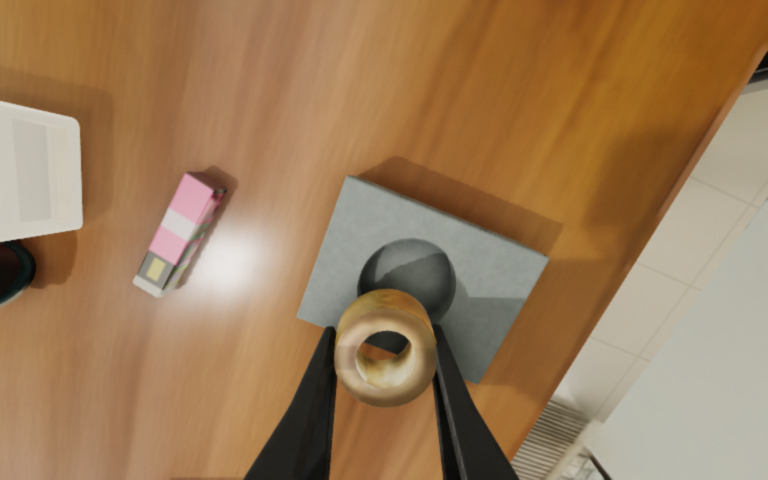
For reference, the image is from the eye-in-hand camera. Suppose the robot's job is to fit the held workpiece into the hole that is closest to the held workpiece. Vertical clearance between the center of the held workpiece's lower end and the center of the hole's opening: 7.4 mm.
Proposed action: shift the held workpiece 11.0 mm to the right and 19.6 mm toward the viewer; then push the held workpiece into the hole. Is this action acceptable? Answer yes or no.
Yes. It's already straight, so go ahead.

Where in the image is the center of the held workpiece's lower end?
[382, 335]

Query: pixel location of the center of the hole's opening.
[405, 288]

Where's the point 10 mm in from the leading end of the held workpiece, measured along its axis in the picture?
[382, 348]

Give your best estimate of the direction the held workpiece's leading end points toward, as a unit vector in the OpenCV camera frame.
[0.02, -0.23, 0.97]

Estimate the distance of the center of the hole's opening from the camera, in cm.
13.0 cm

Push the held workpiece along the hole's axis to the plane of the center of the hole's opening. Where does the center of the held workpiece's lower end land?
[383, 326]

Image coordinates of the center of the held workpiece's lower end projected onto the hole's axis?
[406, 295]
